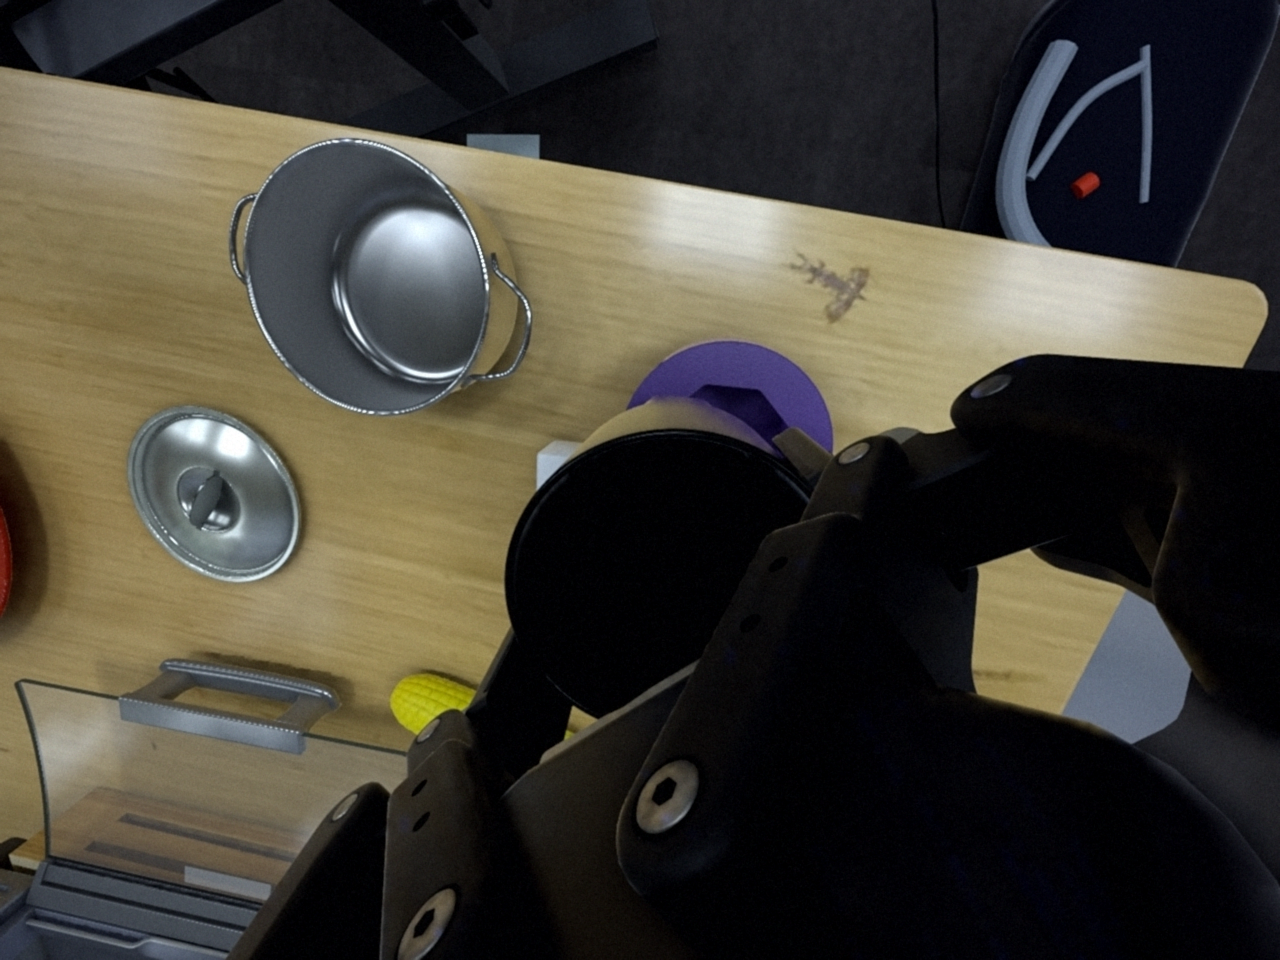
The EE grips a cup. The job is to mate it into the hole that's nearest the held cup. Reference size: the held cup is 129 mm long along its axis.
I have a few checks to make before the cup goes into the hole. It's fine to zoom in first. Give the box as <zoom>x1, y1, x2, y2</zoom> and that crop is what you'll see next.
<zoom>470, 270, 830, 630</zoom>
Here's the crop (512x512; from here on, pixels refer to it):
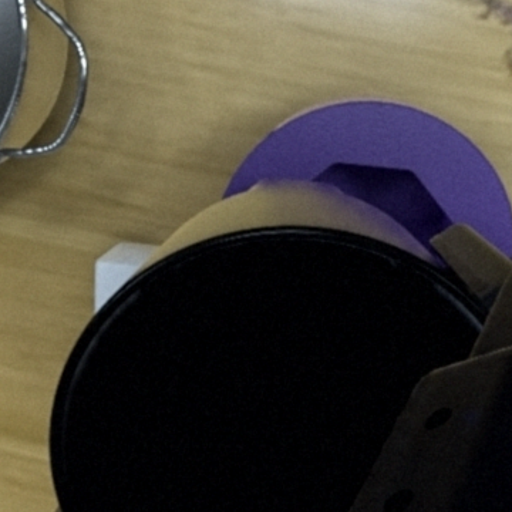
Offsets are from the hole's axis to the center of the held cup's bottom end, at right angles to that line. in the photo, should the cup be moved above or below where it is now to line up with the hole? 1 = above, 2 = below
2
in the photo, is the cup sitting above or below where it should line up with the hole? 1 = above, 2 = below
1
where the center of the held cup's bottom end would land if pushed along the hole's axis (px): (294, 245)
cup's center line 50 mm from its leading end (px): (290, 308)
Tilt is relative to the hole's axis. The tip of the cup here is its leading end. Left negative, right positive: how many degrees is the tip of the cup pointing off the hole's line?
-4°
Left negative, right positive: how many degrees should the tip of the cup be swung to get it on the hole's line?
4°
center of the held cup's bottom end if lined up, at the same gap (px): (361, 271)
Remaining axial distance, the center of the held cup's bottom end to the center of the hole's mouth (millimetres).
Hard to tell when looking along the axis: roughly 10 to 37 mm. A side view would settle it.
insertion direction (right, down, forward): [0.13, -0.29, 0.95]
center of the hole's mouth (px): (360, 255)
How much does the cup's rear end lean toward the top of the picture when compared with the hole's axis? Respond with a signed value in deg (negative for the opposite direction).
0
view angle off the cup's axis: 14°
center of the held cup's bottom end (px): (290, 259)
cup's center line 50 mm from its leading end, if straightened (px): (276, 308)
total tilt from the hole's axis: 4°
